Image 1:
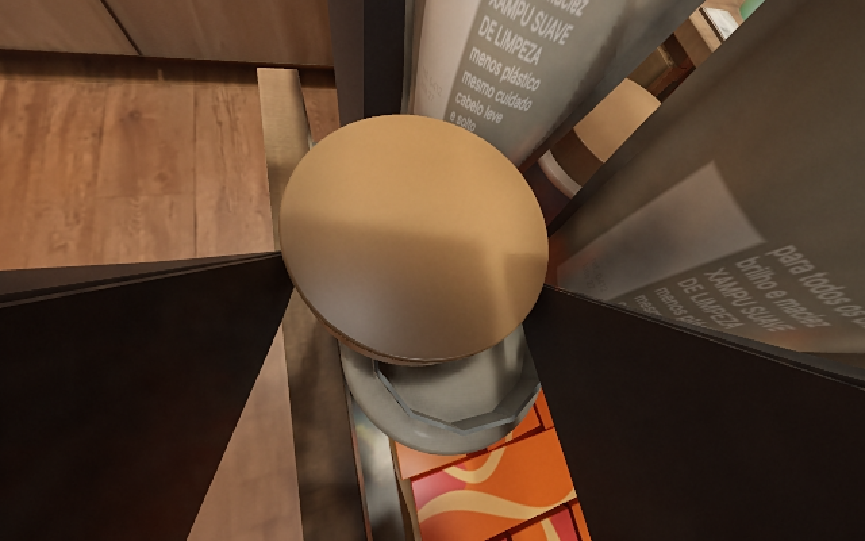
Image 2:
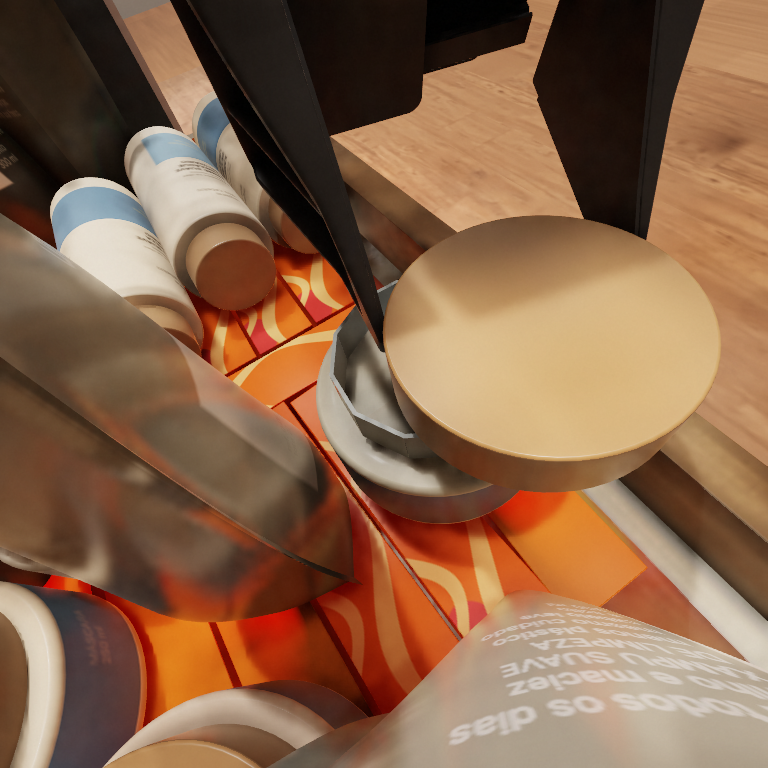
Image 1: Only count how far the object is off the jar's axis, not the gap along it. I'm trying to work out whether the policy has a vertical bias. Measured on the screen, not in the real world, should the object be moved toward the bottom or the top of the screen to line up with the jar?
Bottom
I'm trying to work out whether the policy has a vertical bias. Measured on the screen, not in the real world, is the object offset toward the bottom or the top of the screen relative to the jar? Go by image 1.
Top
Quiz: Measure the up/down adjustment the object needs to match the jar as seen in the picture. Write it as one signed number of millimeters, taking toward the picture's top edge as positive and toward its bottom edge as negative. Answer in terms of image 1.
-25 mm
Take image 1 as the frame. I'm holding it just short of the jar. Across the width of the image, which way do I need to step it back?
To the right.
